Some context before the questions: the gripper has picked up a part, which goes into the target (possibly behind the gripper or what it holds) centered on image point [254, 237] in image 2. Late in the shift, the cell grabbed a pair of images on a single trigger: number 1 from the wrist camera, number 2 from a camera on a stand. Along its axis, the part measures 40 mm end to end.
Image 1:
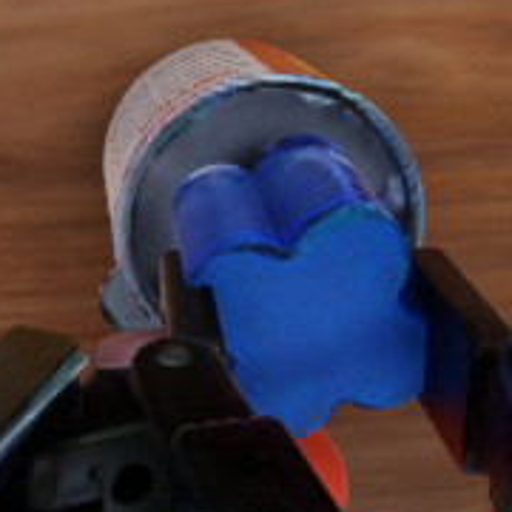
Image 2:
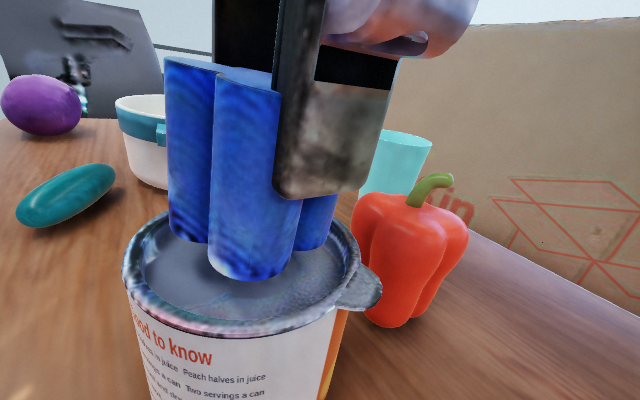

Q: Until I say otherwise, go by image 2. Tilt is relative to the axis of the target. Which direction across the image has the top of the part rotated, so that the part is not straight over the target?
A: Right

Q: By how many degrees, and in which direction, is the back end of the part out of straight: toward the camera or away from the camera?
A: 2°, toward the camera
